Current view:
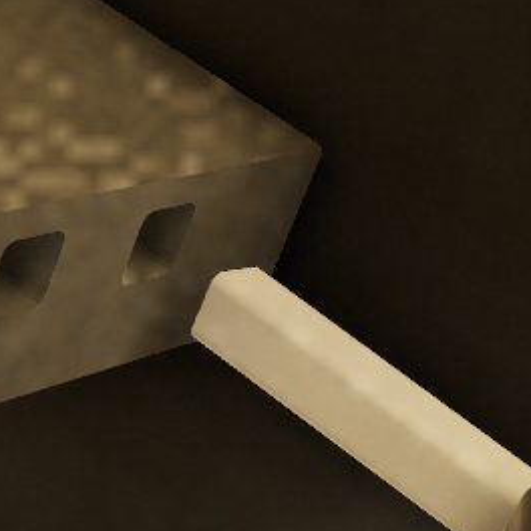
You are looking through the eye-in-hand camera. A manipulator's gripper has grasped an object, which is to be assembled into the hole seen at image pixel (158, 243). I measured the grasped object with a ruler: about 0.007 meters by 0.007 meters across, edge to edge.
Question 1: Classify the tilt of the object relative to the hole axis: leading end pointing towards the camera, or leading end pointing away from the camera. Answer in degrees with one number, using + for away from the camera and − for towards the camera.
4
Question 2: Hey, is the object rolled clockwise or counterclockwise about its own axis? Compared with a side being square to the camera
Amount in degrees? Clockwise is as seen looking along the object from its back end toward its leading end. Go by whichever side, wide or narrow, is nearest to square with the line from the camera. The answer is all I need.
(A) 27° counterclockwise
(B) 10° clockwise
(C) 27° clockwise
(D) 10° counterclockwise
A
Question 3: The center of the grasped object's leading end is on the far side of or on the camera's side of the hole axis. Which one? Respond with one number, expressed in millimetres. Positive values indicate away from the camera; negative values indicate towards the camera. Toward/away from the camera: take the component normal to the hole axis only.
6.4
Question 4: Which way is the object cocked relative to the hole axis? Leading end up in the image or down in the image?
Up
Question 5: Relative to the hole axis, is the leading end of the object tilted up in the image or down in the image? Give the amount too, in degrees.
2° up
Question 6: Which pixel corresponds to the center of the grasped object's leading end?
(225,301)
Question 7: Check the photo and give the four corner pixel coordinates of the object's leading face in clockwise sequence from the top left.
(215,272), (262,266), (236,329), (187,338)
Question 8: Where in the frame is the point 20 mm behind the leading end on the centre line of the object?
(388,422)
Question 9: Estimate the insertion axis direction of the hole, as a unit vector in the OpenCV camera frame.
[-0.82, -0.55, 0.17]
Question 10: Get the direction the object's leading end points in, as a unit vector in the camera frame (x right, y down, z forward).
[-0.78, -0.57, 0.24]
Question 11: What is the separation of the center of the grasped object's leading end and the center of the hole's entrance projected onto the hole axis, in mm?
5.5
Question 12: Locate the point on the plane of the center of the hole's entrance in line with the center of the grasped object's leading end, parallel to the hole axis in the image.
(179,270)
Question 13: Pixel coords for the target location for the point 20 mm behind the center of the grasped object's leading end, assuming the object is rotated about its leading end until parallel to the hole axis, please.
(398,419)
